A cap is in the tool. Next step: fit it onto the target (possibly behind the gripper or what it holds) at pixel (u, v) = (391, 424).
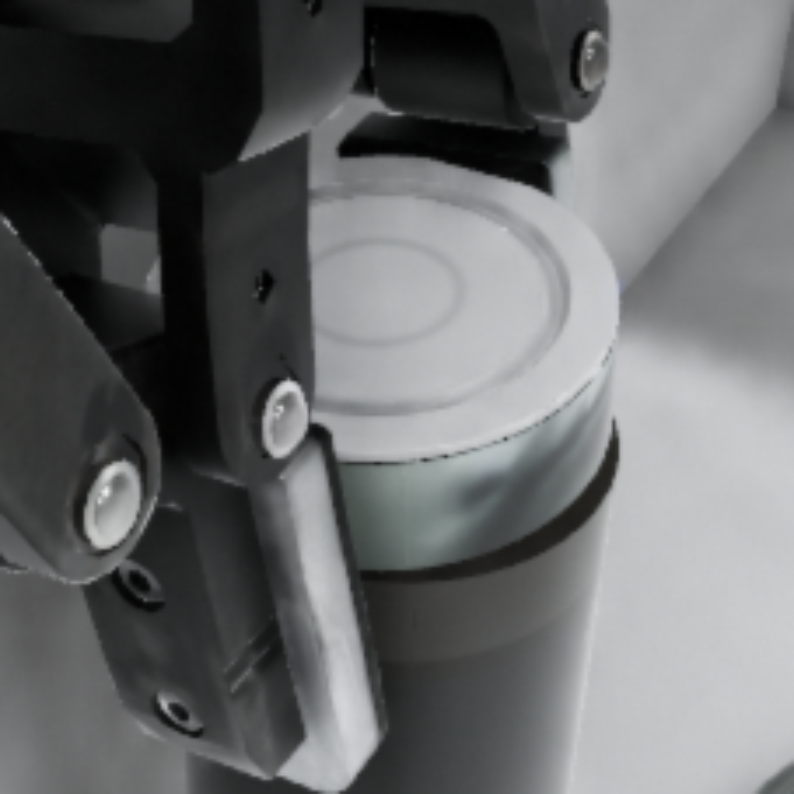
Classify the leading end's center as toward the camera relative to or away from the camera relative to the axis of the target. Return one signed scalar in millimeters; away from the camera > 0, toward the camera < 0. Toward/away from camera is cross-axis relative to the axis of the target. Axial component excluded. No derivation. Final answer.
0.2
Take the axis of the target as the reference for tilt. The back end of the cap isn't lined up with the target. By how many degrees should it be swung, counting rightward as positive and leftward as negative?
+3°
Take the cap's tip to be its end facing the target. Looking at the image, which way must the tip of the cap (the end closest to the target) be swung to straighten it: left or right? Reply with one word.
left
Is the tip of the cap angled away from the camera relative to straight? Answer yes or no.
yes
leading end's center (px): (381, 401)
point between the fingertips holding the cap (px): (390, 590)
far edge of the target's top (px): (397, 295)
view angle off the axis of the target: 51 degrees
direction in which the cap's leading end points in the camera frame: [0.08, 0.79, 0.61]
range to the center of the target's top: 16.0 cm
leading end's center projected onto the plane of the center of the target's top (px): (380, 422)
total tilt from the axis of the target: 5 degrees
